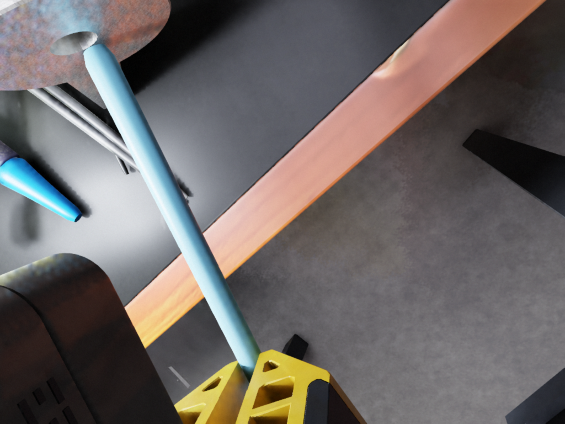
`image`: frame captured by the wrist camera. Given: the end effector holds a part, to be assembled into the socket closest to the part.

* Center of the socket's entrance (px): (74, 43)
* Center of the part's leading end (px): (94, 49)
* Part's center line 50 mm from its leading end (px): (171, 200)
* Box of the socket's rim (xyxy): [49, 31, 97, 55]
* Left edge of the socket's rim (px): (50, 52)
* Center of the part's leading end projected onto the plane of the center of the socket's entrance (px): (93, 47)
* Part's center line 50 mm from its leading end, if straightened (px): (168, 201)
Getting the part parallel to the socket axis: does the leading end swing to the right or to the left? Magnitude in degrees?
Right, 0.8°
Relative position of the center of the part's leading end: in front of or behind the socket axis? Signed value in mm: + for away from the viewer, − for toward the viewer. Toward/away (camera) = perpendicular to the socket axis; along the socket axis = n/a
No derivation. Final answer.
7.0
